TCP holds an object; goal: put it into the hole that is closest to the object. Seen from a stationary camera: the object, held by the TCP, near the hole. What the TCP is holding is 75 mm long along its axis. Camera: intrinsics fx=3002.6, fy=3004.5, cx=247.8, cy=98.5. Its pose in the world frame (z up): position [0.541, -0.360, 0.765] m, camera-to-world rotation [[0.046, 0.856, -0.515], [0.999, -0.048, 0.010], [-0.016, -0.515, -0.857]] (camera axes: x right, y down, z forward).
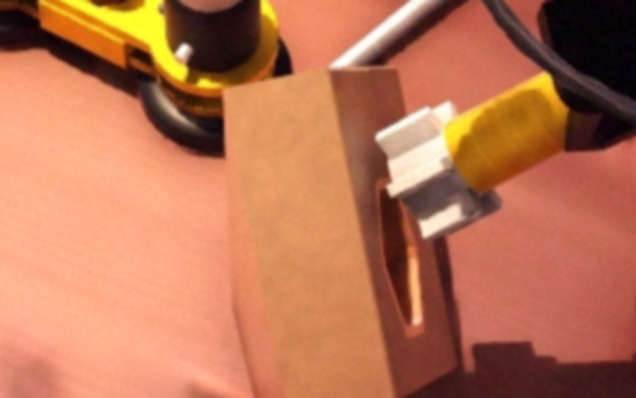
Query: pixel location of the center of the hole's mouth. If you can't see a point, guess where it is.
(400, 256)
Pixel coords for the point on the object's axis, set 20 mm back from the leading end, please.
(474, 152)
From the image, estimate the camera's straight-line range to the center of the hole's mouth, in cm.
78.5 cm
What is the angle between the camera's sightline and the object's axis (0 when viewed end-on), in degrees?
67°
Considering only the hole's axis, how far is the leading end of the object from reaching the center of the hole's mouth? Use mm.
7.6 mm
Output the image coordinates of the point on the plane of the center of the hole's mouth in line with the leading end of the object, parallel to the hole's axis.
(381, 192)
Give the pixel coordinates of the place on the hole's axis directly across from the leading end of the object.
(428, 251)
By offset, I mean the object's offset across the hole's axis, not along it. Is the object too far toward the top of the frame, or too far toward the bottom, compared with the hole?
Too far toward the top
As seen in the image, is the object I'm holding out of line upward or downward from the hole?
upward
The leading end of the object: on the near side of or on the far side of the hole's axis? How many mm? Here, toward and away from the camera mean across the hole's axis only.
Can't tell exactly from this view: somewhere between 11.0 mm to the near side and 0.0 mm. I'd look again from closer, or from another side.
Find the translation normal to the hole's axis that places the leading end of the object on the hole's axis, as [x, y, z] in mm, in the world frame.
[11.7, 4.4, -14.1]
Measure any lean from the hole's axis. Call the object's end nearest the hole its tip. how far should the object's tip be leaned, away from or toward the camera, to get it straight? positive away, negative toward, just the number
-12°
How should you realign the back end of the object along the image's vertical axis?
Tilt it down
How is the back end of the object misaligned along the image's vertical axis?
Tilted up
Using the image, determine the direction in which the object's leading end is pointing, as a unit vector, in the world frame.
[0.12, -0.81, -0.57]
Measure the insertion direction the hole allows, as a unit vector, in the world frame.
[0.00, -0.95, -0.30]
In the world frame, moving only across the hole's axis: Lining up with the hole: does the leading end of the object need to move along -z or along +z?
-z
